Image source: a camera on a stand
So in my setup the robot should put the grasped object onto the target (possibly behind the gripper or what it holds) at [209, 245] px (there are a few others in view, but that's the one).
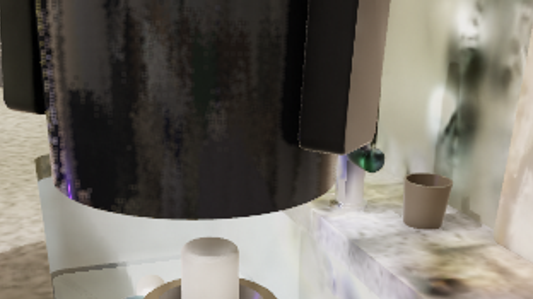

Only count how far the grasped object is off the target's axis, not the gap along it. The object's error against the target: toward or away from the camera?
Toward
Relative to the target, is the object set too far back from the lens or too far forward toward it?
Too far forward toward the lens, 3.7 mm.
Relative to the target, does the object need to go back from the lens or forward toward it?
Back from the lens, 3.7 mm.
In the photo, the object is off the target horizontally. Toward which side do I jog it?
The right side
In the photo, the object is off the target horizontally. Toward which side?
The left side
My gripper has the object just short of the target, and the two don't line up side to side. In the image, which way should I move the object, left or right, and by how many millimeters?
Right, 2.1 mm
